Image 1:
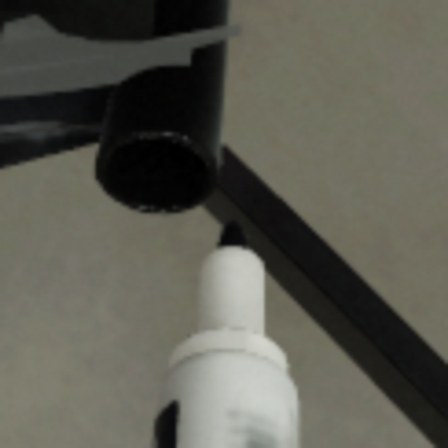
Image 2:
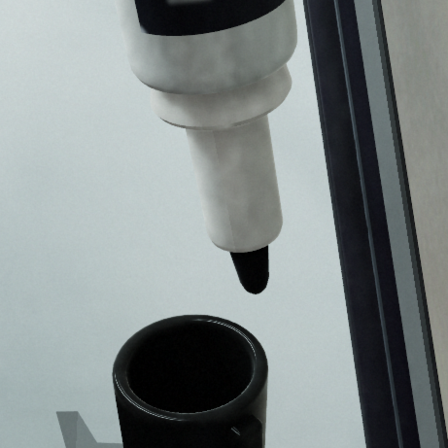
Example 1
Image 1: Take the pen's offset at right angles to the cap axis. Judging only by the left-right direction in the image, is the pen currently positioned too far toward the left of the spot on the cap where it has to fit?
No

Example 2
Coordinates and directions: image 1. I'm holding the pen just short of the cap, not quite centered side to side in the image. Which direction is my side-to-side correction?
Leftward.

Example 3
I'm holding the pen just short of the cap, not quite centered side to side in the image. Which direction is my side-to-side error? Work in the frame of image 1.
Rightward.

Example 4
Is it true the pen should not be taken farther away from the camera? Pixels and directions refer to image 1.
Yes

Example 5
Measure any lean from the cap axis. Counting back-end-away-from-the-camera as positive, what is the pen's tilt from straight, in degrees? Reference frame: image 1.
-7.6 degrees
